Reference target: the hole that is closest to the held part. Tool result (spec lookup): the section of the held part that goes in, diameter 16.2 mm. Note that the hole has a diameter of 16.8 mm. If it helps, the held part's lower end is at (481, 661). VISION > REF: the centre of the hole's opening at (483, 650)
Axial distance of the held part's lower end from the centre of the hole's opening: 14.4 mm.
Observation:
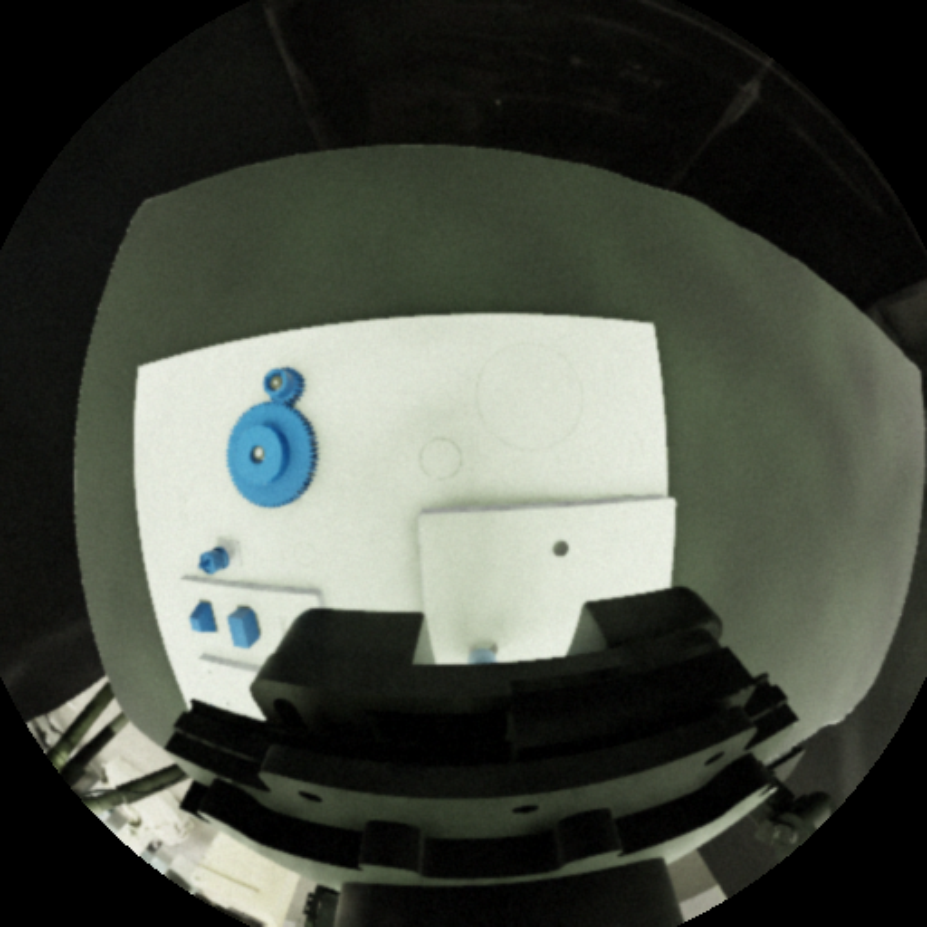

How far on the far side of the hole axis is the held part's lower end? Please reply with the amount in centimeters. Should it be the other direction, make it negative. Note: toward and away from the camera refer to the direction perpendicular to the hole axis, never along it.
-0.18

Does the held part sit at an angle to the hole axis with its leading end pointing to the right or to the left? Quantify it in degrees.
Hard to tell from this view: somewhere between 16° left and 14° right. A closer look or another angle would help.

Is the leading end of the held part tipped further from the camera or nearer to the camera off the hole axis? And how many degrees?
Unclear from this view: somewhere between 8° nearer and 22° further. I'd look again from closer, or from another side.

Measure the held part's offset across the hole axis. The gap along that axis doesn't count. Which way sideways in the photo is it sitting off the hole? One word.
left

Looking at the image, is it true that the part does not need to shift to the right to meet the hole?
No
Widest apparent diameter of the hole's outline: 29 px
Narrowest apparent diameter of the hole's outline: 24 px
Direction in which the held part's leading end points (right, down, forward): [0.02, 0.26, 0.96]
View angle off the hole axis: 31°
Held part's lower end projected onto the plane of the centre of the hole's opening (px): (480, 648)
